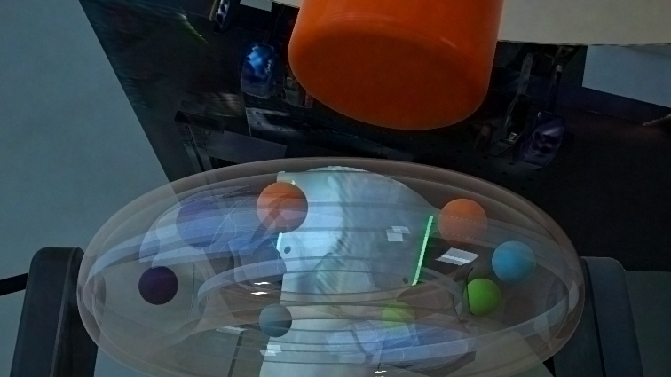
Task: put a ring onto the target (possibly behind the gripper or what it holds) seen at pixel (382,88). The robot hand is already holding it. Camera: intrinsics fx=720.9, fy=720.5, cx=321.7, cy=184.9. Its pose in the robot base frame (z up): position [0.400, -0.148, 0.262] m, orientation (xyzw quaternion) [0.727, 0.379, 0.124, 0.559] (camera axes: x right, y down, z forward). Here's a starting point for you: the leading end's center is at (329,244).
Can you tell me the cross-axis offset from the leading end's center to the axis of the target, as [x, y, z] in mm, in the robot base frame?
[1.8, 1.4, 0.0]

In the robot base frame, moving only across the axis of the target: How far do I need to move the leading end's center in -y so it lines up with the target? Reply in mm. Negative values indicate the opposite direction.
-1.4

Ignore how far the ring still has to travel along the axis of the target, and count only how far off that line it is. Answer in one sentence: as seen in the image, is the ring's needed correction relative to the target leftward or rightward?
Its needed correction is rightward.

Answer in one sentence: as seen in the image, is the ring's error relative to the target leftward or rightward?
Its error is leftward.

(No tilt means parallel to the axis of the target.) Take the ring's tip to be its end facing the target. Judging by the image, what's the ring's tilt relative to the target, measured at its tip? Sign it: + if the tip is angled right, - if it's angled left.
-14°

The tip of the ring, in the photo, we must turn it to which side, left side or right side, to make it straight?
right

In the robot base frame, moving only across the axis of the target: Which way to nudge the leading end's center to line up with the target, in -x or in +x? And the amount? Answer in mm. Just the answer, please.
1.8 mm +x

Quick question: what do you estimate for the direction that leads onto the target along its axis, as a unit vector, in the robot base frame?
[0.00, 0.00, -1.00]

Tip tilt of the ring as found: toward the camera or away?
As found, the tip is tilted 5° away from the camera.

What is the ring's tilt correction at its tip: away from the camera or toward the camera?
The tip needs 5° toward the camera.
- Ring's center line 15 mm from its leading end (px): (330,326)
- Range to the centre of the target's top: 14.3 cm
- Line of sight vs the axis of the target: 61°
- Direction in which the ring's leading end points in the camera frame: [0.00, -0.90, 0.43]
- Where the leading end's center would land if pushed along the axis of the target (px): (370,84)
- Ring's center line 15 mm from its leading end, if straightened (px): (309,325)
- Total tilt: 15°
